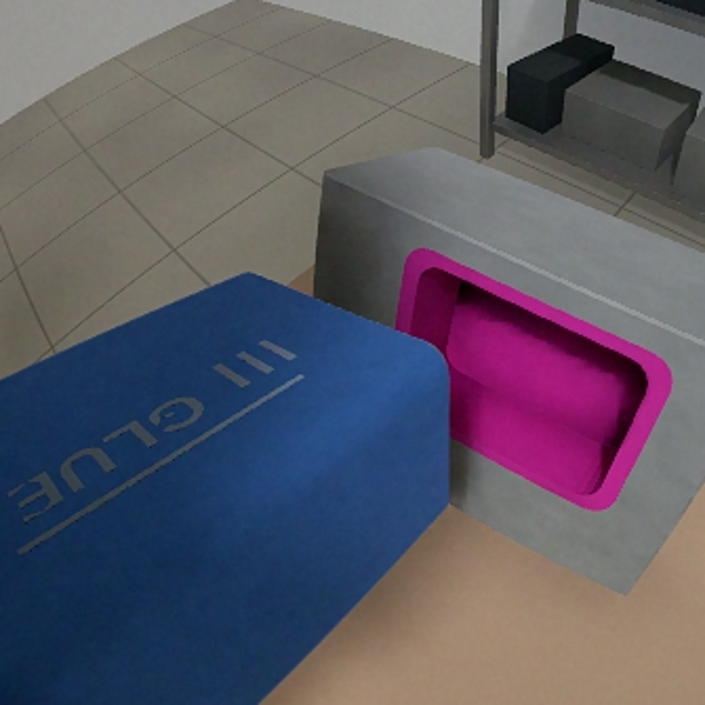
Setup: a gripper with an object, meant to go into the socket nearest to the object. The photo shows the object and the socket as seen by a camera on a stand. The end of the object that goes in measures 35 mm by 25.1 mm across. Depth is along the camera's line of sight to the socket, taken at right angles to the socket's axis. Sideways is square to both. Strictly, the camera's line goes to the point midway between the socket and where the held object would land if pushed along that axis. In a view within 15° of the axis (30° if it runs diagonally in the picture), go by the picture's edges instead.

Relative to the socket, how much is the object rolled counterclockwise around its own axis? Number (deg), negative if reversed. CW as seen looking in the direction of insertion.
10

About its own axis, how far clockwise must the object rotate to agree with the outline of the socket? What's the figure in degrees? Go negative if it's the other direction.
10

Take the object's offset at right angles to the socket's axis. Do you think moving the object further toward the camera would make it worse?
No

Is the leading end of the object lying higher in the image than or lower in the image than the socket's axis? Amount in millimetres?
Higher, 14.7 mm

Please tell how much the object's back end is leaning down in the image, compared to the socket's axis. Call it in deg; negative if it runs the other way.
0

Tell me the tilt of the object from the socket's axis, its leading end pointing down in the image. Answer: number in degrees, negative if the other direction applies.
0
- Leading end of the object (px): (348, 381)
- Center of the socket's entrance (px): (509, 387)
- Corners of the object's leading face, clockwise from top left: (258, 267), (457, 344), (455, 496), (277, 403)
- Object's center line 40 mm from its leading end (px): (85, 559)
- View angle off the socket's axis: 41°
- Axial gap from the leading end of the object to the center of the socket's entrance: 19.2 mm
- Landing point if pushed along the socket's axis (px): (431, 326)
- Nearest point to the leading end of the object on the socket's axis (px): (438, 459)
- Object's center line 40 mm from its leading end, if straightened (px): (83, 556)
